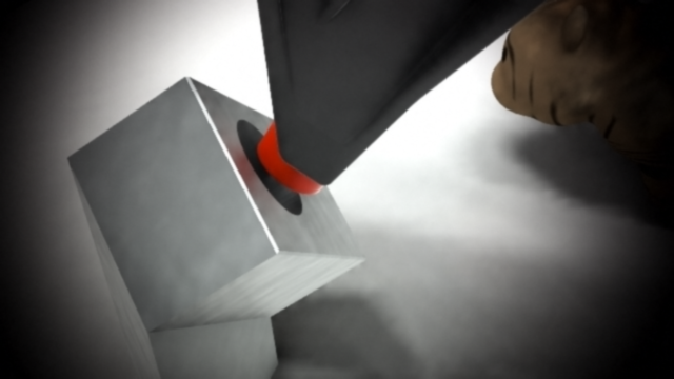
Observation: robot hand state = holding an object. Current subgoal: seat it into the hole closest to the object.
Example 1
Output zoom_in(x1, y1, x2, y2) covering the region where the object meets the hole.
zoom_in(160, 80, 370, 290)
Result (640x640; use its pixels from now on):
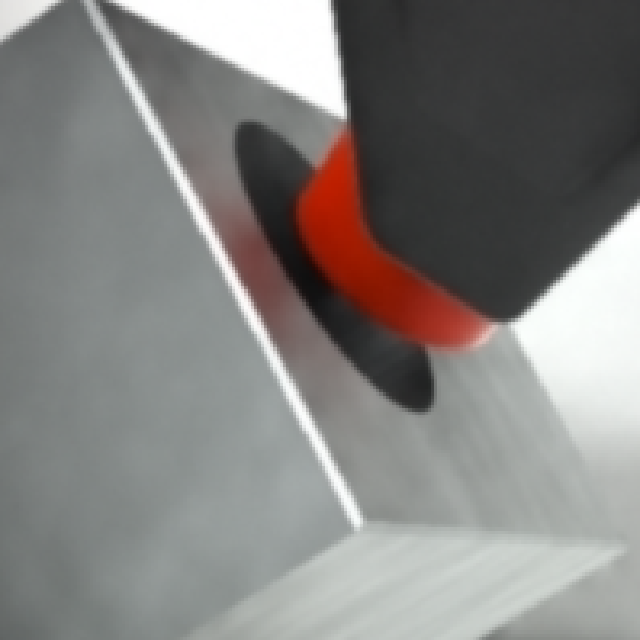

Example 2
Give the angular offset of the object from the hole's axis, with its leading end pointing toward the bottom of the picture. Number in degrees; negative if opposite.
18

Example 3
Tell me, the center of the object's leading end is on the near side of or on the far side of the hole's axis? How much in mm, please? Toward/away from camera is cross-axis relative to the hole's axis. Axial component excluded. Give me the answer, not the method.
near side, 1.1 mm

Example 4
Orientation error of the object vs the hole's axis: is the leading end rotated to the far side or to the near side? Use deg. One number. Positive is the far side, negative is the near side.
14

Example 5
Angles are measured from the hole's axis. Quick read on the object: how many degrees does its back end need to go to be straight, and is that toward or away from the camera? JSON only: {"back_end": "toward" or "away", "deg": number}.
{"back_end": "away", "deg": 14}
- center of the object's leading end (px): (393, 268)
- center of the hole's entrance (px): (337, 266)
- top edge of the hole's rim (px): (244, 121)
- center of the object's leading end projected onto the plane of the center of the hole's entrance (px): (351, 295)
